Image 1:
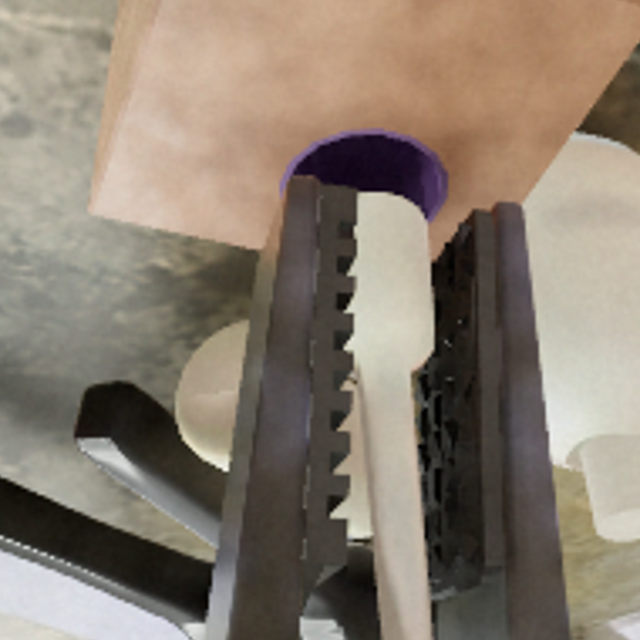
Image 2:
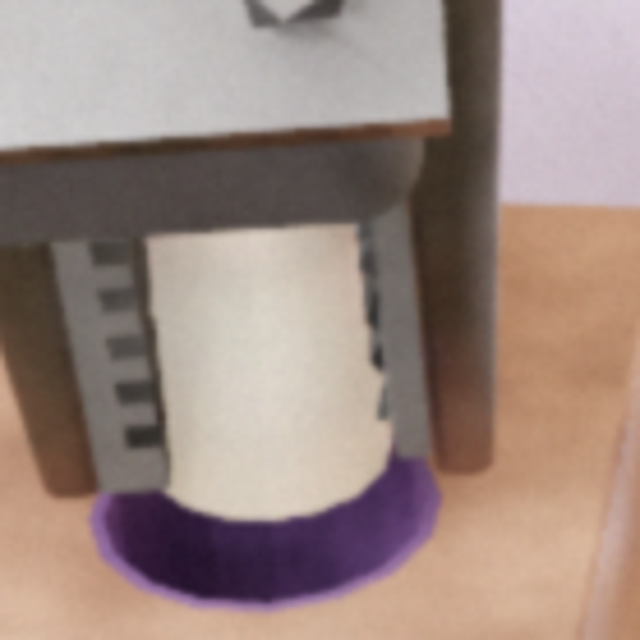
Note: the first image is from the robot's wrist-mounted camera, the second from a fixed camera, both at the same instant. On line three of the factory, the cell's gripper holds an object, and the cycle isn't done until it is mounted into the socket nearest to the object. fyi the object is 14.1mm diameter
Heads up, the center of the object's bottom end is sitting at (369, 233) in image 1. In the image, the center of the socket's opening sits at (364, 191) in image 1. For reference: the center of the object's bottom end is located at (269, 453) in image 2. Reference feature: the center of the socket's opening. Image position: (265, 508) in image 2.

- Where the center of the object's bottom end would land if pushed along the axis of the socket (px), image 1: (366, 202)
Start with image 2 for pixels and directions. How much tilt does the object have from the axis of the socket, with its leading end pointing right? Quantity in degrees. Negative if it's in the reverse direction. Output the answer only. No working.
0.1
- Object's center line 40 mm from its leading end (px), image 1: (396, 534)
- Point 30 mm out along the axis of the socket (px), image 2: (227, 73)
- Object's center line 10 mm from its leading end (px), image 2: (256, 310)
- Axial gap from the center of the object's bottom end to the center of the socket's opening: 0.52 cm
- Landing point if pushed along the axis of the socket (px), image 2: (275, 525)
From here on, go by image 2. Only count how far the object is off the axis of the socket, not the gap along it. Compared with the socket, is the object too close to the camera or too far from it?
Too close
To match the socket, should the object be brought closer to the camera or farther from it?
Farther
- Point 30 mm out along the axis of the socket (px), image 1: (382, 394)
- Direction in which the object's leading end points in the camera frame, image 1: [-0.08, -0.72, 0.68]
